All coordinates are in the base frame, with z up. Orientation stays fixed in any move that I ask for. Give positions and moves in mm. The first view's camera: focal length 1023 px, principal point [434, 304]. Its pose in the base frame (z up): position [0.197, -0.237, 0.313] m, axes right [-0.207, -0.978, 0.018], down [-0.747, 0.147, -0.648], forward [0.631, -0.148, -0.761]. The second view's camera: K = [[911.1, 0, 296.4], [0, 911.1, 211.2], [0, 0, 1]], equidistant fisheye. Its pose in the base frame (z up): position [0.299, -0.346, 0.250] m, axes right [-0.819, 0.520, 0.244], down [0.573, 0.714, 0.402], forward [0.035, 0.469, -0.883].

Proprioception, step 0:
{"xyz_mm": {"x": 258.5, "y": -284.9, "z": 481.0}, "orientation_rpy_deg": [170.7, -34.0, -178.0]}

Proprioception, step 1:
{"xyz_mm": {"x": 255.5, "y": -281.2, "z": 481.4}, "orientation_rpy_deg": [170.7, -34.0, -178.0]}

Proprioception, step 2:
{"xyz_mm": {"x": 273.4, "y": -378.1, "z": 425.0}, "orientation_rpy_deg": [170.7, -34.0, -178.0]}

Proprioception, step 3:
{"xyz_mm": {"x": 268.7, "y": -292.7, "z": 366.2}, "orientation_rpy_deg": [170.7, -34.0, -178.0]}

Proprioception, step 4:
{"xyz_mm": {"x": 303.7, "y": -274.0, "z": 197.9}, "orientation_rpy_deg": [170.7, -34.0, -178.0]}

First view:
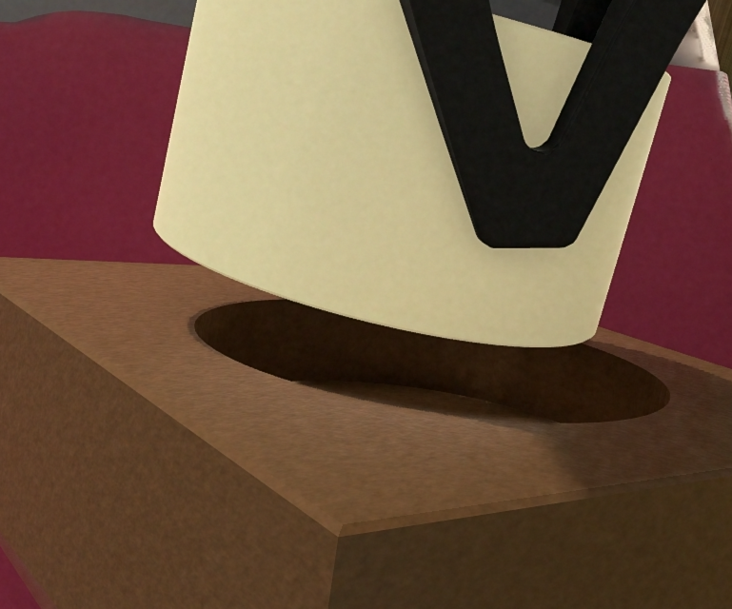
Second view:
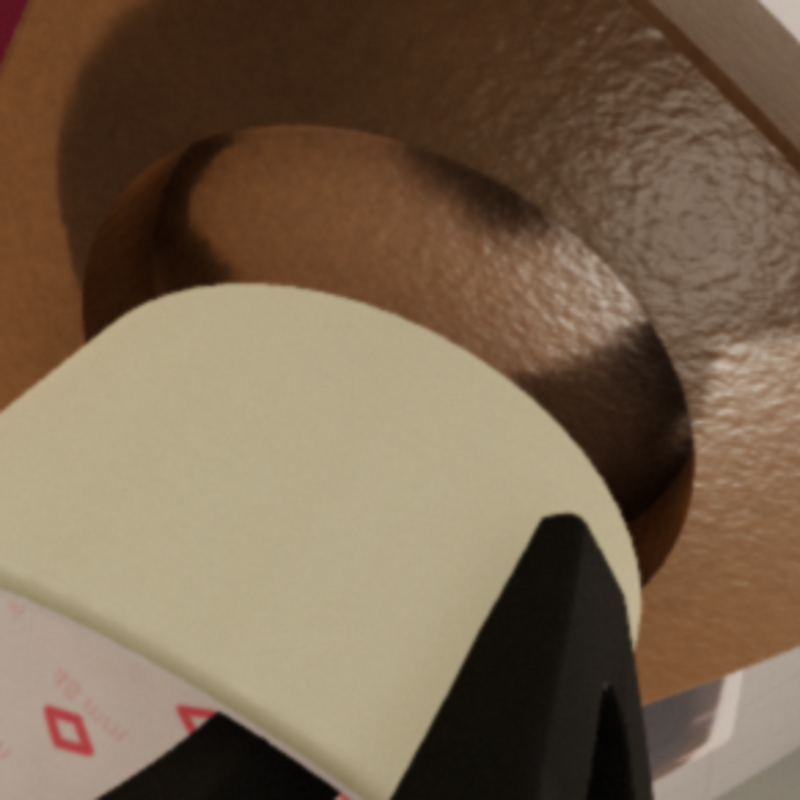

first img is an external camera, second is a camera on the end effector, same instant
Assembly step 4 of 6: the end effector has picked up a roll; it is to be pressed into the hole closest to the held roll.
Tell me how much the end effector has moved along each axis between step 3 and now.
{"x": 35.0, "y": 18.7, "z": -168.3}

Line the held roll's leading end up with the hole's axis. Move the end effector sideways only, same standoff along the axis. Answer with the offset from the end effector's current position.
{"x": -5.8, "y": -11.4, "z": 0.6}
